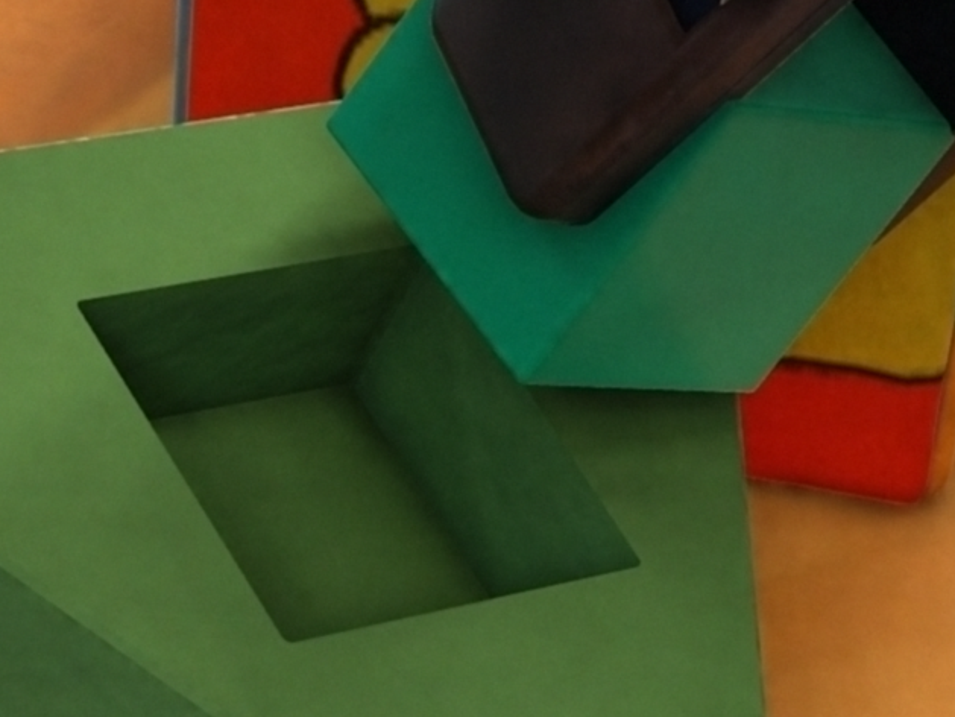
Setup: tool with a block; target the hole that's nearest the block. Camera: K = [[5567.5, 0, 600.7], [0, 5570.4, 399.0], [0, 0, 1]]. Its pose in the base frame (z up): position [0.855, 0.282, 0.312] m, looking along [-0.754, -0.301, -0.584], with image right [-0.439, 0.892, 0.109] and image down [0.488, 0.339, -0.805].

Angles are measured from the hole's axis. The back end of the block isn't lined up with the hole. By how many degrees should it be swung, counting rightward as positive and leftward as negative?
-7°

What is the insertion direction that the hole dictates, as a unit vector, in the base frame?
[0.00, -0.32, -0.95]

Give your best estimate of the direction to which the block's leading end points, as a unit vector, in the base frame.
[0.26, -0.39, -0.88]

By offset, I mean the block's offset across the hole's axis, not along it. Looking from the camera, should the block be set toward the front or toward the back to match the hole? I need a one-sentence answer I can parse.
It should be set toward the front.

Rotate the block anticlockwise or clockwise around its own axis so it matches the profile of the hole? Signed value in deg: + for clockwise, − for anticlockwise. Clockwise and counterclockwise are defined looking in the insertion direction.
1

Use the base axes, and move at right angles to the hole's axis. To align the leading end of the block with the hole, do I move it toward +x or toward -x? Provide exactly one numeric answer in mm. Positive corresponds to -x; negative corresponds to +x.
-18.9

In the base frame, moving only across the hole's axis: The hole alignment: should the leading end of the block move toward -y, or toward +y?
-y

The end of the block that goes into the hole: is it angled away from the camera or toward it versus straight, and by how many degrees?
Toward the camera, 14°

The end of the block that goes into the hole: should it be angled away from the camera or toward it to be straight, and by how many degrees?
Away from the camera, 14°

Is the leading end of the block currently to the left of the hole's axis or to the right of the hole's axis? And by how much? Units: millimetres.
Right, 5.5 mm

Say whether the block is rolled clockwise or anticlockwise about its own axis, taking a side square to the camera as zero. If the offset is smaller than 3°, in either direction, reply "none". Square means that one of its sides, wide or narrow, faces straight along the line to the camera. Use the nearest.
Clockwise
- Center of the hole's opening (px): (360, 434)
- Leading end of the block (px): (539, 261)
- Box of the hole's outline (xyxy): [73, 241, 644, 644]
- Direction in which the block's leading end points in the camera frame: [-0.56, 0.71, 0.43]
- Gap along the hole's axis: 9.0 mm
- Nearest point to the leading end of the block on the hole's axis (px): (403, 358)
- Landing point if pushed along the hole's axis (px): (496, 336)
